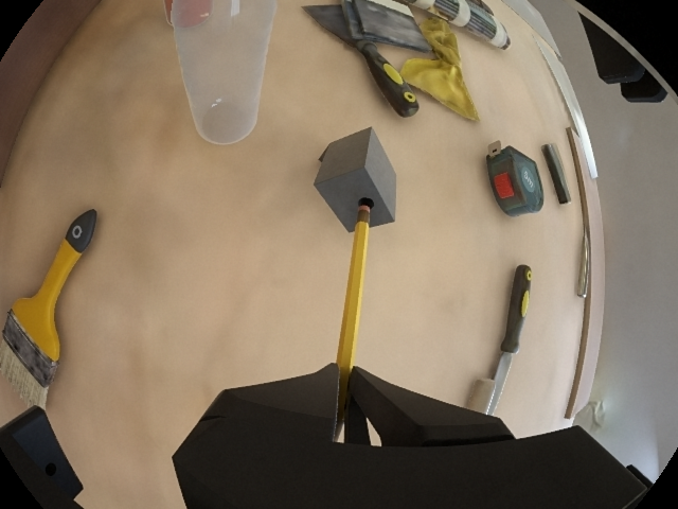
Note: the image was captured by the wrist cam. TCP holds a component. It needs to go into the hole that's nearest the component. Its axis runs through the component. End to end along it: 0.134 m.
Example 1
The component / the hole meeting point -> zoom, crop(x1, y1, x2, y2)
crop(320, 170, 430, 280)
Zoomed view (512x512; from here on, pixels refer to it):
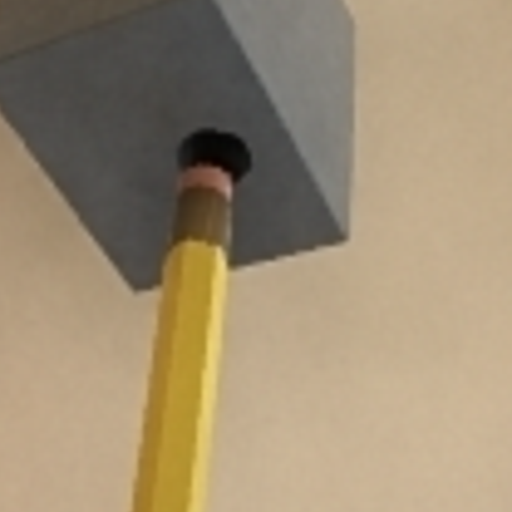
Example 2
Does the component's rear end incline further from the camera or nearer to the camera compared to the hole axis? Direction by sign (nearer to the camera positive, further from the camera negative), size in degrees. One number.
-1
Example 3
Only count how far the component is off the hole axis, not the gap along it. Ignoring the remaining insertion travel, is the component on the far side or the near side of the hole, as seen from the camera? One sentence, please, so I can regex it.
It is on the near side.
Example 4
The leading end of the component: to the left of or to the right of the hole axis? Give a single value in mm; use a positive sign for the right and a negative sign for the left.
-1
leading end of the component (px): (205, 182)
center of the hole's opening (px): (213, 158)
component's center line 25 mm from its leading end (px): (189, 327)
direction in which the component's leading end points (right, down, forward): [0.14, -0.80, 0.58]
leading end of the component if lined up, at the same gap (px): (208, 193)
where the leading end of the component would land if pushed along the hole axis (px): (211, 147)
